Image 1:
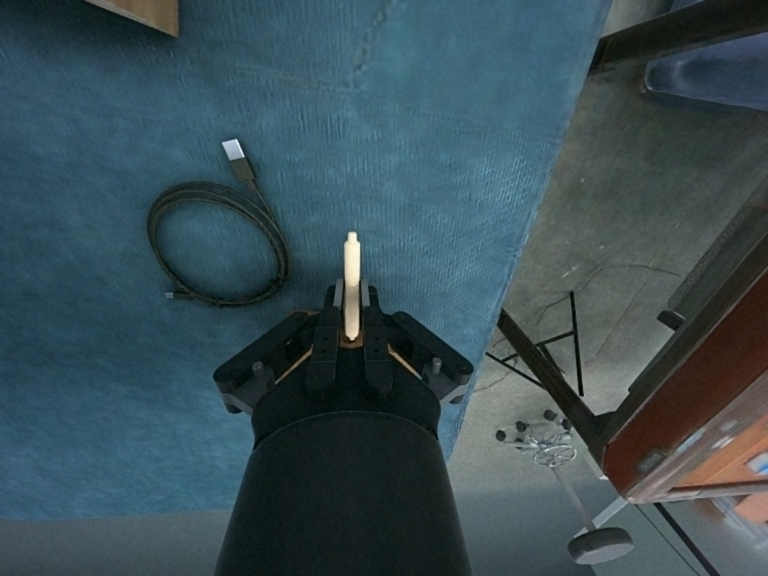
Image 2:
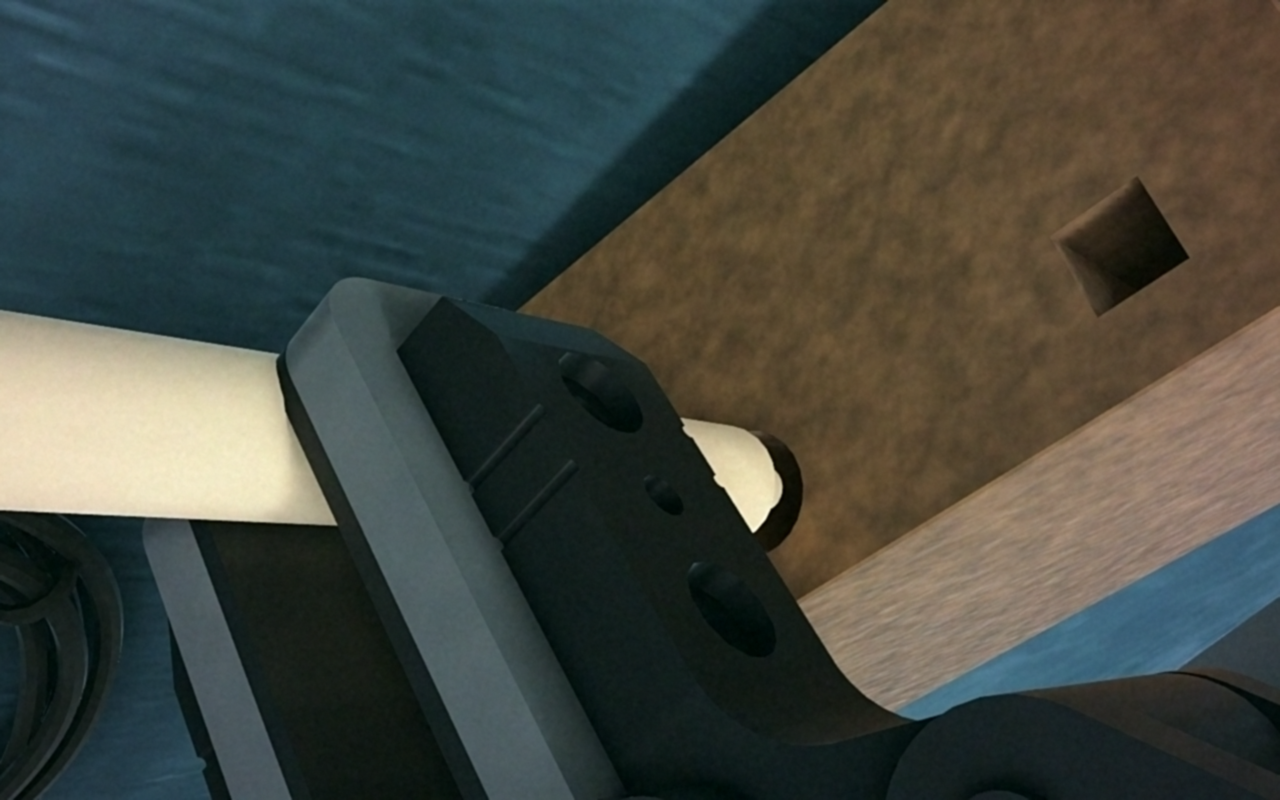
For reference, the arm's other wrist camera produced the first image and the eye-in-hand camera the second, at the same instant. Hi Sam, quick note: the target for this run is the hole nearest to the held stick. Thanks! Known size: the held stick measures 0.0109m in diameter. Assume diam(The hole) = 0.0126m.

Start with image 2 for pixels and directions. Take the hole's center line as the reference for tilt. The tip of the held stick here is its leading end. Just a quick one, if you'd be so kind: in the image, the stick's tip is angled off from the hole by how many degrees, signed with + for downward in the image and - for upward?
-2.9°

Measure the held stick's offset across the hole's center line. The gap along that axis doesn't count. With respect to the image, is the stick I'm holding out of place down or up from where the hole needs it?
up

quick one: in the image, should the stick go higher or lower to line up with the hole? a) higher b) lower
b

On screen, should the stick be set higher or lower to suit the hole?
lower

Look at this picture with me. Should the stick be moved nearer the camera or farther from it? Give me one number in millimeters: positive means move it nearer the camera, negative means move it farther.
-3 mm

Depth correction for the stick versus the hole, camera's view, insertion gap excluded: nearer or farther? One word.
farther
